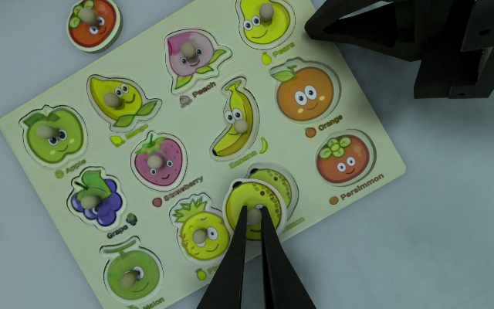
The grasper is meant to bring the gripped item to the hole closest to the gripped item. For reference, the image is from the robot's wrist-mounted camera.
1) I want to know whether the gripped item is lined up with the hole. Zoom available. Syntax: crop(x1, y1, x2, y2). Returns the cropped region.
crop(200, 130, 360, 290)
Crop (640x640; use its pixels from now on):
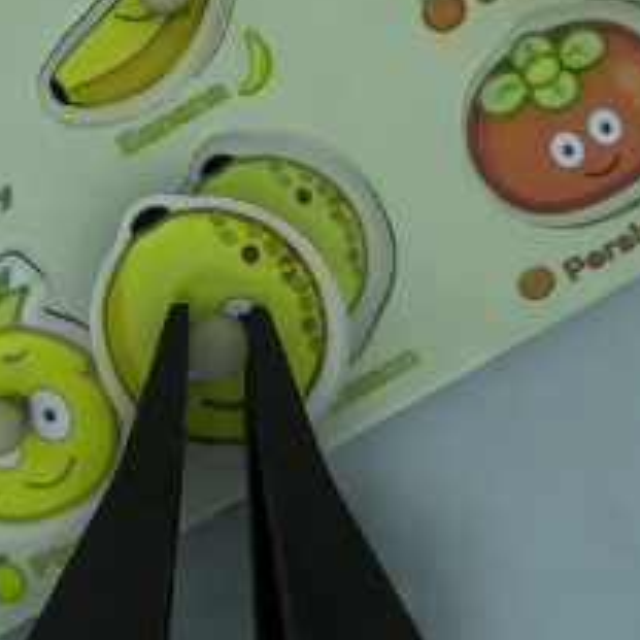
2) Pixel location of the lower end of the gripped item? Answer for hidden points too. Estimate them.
(217, 325)
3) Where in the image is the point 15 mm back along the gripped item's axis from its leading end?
(219, 349)
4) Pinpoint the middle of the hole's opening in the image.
(278, 254)
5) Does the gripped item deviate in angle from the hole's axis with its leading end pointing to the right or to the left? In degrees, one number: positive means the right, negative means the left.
-1
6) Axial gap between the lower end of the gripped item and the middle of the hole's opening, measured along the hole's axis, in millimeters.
Can't tell exactly when looking along the axis: probably 1 to 17 mm. A look from the side would help.
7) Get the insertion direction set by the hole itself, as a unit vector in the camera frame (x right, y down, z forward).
[0.02, -0.01, 1.00]
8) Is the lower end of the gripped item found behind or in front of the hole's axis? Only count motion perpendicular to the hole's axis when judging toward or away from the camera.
behind
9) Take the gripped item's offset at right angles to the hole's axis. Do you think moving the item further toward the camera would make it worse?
No
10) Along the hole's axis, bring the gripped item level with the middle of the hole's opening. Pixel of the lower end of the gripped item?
(215, 302)
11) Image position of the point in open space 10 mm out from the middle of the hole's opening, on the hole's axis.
(284, 266)
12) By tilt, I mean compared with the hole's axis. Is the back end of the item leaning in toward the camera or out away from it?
toward
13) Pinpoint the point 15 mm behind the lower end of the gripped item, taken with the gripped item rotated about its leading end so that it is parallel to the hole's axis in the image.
(219, 355)
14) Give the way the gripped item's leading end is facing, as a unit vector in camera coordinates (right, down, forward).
[0.02, 0.07, 1.00]
